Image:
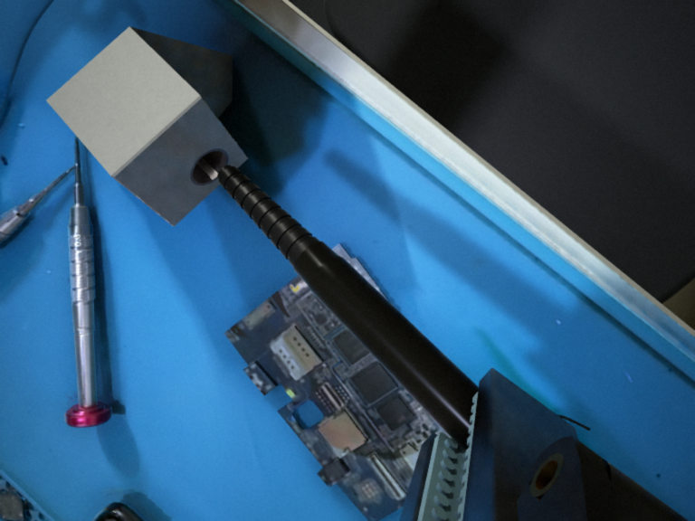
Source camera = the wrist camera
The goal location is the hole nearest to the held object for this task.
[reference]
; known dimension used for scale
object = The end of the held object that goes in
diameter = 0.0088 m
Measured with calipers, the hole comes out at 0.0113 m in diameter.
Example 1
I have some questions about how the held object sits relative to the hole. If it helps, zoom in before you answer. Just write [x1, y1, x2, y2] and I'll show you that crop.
[180, 130, 300, 250]
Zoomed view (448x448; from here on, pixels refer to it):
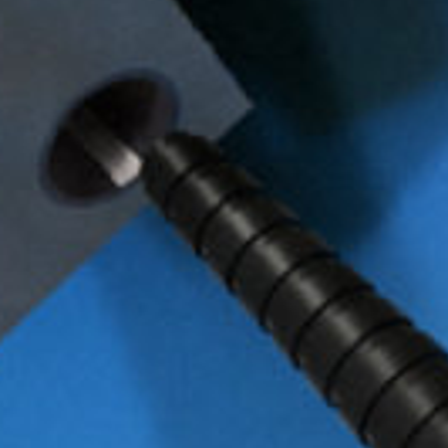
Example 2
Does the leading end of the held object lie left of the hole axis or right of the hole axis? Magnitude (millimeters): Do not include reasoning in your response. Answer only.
2.1 mm right
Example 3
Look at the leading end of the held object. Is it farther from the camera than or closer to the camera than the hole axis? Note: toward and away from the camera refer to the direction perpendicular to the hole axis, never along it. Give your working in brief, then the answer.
Leading end at [165, 156], hole at [110, 139]
Gap along the axis ≈ 6.5 mm
Pushed straight in, it lands at [115, 105]
Its miss has a component of 20.8 px closer to the camera
Scale that way ≈ 8.13 px/mm
Offset = 20.8 / 8.13 = 2.6 mm
Answer: Closer
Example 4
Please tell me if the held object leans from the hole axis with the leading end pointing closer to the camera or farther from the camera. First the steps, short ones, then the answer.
If it were straight, the held object would be seen about 54° from end-on
It's seen about 58° from end-on
Its back end leans 58 - 54 = 4° farther from the camera, so its leading end points closer to the camera
Answer: Closer
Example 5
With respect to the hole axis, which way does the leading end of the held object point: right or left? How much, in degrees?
1° left
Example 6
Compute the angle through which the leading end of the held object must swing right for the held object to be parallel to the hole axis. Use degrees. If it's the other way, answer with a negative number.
+1
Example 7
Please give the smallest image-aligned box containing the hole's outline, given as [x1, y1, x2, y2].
[47, 77, 171, 198]
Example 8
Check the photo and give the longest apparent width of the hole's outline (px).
148
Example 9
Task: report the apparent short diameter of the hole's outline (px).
91
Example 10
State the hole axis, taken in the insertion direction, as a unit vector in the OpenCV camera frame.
[-0.65, -0.65, 0.39]
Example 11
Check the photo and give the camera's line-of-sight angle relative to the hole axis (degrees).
53
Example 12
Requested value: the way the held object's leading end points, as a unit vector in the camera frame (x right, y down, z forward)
[-0.68, -0.66, 0.33]
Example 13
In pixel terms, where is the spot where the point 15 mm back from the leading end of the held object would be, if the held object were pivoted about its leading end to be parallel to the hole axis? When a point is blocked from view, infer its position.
[284, 280]
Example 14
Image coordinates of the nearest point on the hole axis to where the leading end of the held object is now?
[159, 190]
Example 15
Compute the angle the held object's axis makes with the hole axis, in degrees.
4
